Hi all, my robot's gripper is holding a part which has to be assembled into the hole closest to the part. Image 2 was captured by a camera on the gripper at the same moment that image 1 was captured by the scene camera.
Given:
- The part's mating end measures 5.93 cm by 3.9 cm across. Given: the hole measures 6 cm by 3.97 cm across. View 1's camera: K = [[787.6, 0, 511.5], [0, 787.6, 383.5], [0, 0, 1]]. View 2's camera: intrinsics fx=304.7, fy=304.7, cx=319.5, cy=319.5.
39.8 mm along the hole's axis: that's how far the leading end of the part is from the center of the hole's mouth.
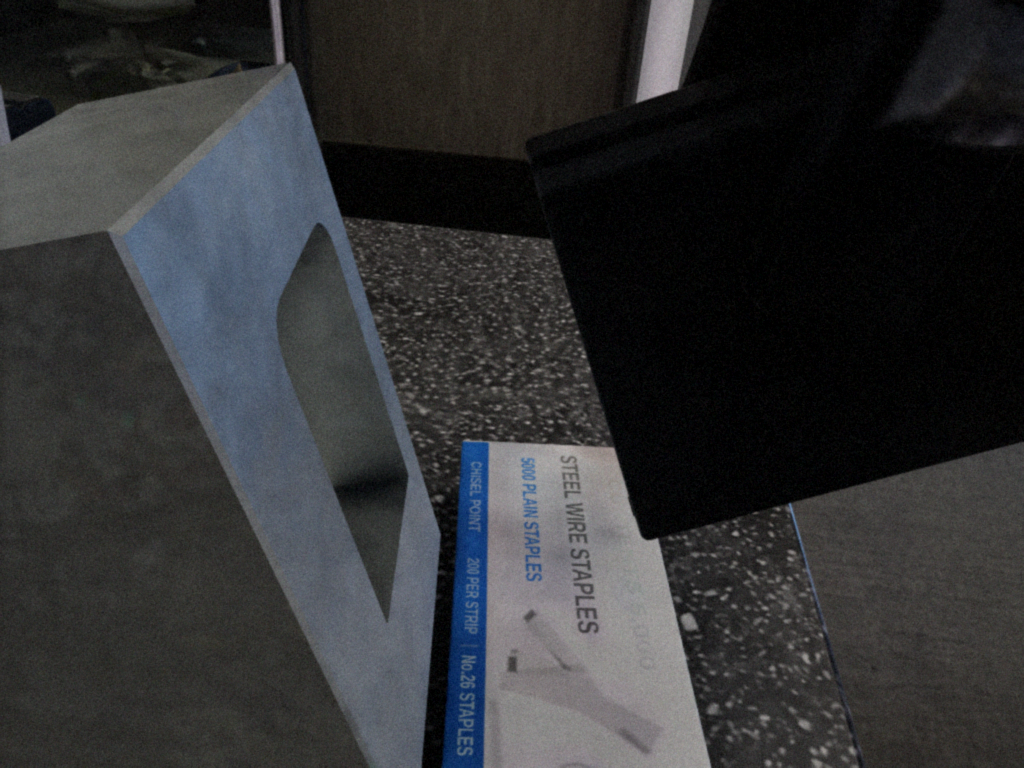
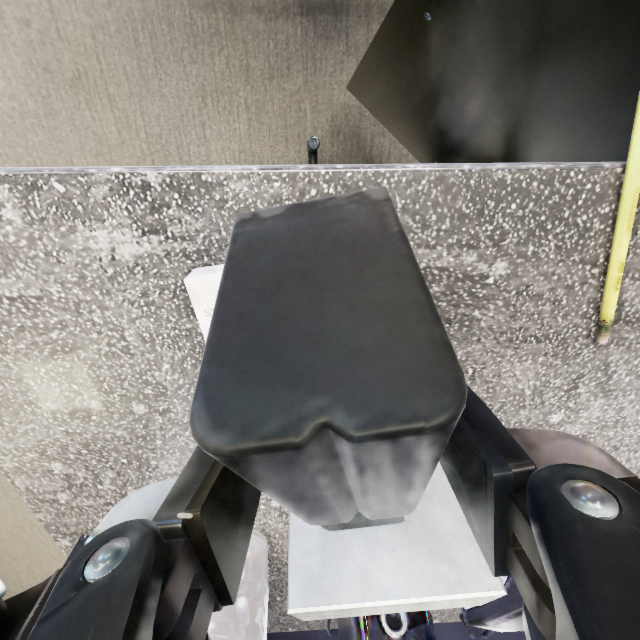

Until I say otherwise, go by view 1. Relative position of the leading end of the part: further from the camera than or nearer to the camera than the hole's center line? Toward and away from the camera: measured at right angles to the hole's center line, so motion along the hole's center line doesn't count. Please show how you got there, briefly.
View 1: leading end at [578, 336], hole at [354, 416]
View 2: leading end at [348, 424], hole at [354, 452]
Let g be the gap along the axis, d the offset away from view 1's camera, and s the offset downward in view 1
s ≈ -7.3 mm
In view 1 it looks 37.5 mm out along the axis: 0.96 g + 0.28 d + 0.01 s = 37.5
In view 2 it looks -1.4 mm across the axis (right is positive): -0.87 d + 0.48 s = -1.4
Solving: g = 39.8 mm, d = -2.4 mm
Answer: nearer

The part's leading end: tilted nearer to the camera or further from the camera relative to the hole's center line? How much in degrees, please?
2 deg further

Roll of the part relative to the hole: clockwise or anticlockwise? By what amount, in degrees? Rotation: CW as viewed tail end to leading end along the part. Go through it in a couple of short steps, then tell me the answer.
Across its leading end, its midline runs from [526, 166] to [619, 470]
Matched to the hole, that would run from [526, 167] to [619, 469]
So it's rolled about 1° clockwise
Answer: 1 deg clockwise

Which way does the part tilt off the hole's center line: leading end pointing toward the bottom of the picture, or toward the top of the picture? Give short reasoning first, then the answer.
Leading end at [578, 336]
50 mm back along its center line: [885, 243]
If it were straight, that would be at [890, 284]
The difference has a component of 41.3 px toward the top of the picture
At about 6.35 px/mm, that's 41.3 / 6.35 = 6.5 mm
Its tail end leans asin(6.5 / 50) = 7° that way, so its leading end points toward the bottom of the picture
Answer: down
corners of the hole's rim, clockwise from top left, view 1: [322, 210], [408, 475], [387, 625], [266, 320]
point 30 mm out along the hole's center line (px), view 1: [527, 389]
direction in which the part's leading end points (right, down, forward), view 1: [-0.95, 0.28, 0.11]
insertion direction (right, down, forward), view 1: [-0.98, 0.16, 0.08]
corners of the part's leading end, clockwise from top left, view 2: [295, 362], [386, 350], [426, 516], [296, 528]
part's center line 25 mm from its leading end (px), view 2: [341, 393]
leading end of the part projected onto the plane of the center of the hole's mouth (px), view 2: [353, 469]
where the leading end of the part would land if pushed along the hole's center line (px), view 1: [343, 374]
